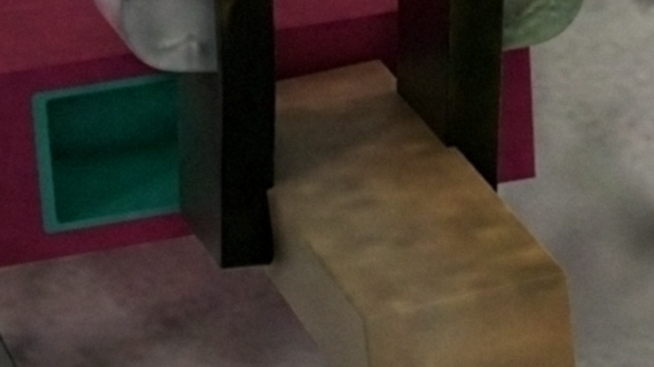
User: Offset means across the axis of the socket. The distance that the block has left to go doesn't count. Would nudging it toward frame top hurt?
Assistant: Yes
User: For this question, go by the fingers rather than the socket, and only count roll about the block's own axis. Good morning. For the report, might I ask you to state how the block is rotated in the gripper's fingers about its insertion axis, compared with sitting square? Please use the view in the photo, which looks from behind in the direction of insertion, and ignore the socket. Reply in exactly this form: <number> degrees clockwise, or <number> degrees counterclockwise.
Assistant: 8 degrees counterclockwise
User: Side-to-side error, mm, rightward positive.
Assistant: 19.1 mm
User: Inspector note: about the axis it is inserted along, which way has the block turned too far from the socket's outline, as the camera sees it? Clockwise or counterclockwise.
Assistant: counterclockwise
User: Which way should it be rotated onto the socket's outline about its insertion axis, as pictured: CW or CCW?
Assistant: CW
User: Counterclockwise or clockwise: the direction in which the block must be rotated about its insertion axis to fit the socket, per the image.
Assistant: clockwise
